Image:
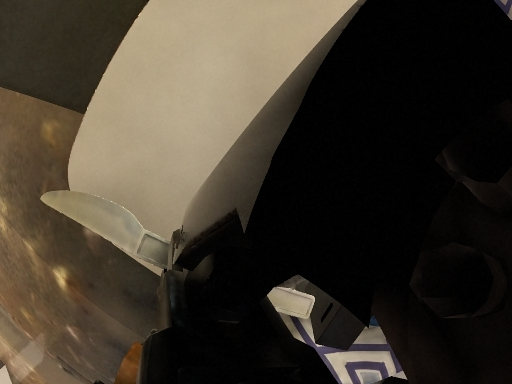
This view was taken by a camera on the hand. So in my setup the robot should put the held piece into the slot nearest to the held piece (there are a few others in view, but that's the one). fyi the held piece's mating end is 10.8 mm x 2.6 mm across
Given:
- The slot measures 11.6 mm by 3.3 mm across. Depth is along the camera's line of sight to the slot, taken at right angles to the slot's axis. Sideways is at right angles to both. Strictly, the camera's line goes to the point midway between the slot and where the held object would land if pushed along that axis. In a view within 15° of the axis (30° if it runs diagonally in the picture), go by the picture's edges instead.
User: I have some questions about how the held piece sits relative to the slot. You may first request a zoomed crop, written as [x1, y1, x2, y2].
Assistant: [240, 270, 350, 380]
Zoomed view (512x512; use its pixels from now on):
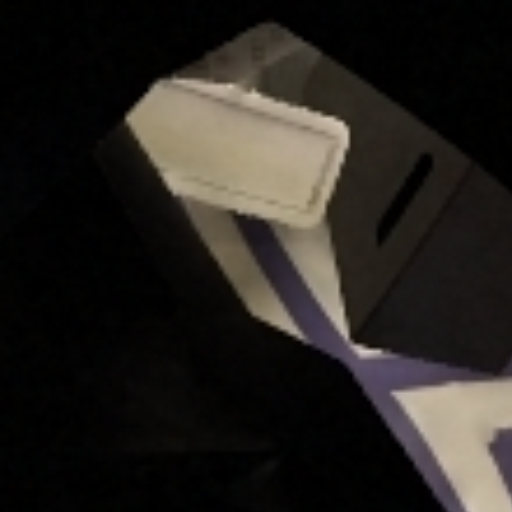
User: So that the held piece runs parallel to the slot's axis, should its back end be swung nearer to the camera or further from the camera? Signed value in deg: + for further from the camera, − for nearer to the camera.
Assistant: -1
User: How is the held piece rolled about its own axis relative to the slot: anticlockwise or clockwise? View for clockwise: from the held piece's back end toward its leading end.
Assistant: Anticlockwise
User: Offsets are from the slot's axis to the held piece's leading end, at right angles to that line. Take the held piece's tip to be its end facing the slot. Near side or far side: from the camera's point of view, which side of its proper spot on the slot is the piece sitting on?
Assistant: Near side
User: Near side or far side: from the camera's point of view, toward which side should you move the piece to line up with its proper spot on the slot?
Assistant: Far side
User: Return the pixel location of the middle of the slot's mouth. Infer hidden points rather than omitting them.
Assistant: (403, 198)
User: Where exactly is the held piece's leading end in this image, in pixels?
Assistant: (332, 177)
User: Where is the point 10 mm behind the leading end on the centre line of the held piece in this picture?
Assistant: (232, 148)
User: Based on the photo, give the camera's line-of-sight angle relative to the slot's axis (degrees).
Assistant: 65
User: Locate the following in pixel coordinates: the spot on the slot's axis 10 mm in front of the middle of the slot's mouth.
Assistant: (314, 172)
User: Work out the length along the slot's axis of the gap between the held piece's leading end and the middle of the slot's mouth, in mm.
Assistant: 10.9
